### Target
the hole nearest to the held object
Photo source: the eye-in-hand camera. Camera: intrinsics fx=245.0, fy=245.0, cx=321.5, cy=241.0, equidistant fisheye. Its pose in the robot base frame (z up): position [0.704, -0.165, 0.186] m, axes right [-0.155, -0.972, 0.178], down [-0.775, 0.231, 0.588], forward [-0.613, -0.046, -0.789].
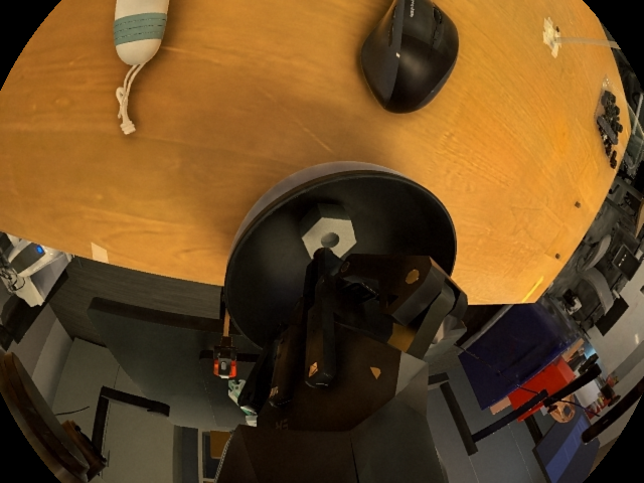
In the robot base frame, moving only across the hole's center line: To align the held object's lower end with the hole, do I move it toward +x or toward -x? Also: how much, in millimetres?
-x, 6.1 mm

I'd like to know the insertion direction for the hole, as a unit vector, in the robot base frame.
[0.00, 0.00, -1.00]

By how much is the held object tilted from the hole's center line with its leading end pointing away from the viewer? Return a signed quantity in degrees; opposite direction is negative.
0.1

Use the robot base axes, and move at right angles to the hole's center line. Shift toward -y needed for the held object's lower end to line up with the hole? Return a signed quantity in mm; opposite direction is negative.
9.4

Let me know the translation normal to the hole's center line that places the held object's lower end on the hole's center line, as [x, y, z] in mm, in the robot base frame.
[-6.1, -9.4, 0.0]

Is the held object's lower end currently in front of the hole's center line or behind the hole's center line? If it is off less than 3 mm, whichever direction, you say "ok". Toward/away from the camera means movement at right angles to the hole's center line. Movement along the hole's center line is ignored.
In front

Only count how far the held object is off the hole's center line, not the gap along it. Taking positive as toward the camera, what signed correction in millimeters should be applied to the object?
-6.9 mm
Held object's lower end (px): (323, 254)
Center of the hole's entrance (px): (330, 240)
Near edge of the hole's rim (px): (327, 233)
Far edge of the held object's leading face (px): (325, 262)
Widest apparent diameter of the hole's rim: 19 px
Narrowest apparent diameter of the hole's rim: 15 px
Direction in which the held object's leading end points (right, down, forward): [-0.18, -0.59, 0.79]
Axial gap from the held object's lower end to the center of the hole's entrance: 22.7 mm
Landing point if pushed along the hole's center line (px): (318, 237)
